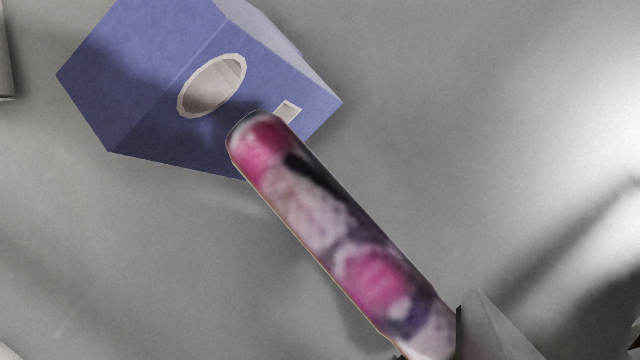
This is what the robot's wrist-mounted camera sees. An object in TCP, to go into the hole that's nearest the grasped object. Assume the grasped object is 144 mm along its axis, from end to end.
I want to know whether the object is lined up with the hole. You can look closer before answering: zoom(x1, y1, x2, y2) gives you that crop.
zoom(120, 40, 440, 360)
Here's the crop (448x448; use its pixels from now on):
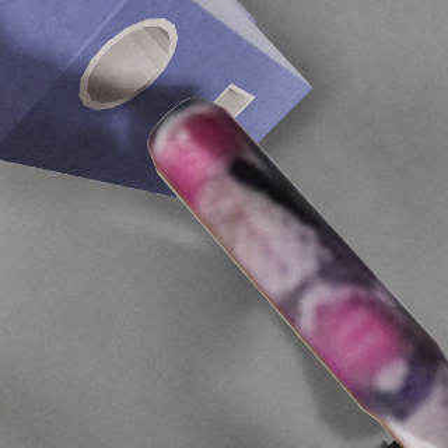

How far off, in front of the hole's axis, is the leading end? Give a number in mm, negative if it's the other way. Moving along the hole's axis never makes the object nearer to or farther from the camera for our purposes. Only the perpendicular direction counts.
0

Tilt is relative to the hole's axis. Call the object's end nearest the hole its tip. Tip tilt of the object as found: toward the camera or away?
As found, the tip is tilted 7° toward the camera.

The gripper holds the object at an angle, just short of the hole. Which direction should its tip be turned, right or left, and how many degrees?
Right, 2 degrees

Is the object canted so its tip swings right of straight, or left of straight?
Left
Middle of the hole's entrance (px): [129, 65]
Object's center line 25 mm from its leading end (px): [267, 226]
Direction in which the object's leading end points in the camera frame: [-0.65, -0.73, 0.21]
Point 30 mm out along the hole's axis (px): [225, 182]
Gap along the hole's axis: 15 mm
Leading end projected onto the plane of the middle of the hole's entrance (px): [129, 66]
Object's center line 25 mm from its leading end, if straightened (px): [260, 225]
